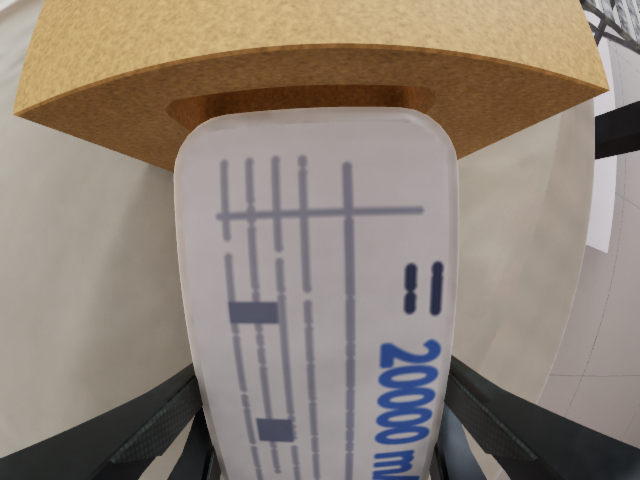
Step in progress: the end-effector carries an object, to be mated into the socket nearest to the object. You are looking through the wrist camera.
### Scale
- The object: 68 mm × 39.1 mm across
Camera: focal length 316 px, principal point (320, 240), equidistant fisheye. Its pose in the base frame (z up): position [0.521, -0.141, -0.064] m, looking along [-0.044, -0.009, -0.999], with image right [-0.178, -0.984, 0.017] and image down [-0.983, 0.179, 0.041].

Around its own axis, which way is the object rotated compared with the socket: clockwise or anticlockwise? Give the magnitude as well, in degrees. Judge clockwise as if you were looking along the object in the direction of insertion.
2° anticlockwise

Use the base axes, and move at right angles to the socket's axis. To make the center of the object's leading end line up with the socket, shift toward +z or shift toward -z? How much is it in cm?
0.35 cm -z

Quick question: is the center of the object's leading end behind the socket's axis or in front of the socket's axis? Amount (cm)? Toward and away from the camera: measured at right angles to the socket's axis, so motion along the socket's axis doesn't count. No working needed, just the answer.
0.35 cm in front

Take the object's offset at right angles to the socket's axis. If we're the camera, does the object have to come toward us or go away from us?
away from us

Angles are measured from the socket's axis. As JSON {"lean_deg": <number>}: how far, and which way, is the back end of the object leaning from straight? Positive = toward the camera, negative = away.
{"lean_deg": -4}

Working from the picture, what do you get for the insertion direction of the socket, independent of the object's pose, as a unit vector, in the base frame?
[0.99, -0.14, 0.00]

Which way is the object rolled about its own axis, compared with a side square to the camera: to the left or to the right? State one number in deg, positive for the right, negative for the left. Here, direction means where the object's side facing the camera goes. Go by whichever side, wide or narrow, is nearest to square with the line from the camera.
-2

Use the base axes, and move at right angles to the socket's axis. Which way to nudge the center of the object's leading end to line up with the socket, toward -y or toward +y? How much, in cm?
0.31 cm +y

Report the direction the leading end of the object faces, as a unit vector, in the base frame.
[0.99, -0.14, 0.07]
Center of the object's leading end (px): (314, 121)
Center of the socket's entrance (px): (302, 116)
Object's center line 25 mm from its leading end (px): (317, 213)
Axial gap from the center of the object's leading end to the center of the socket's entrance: 0.28 cm
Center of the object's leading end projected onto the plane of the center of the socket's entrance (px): (313, 111)
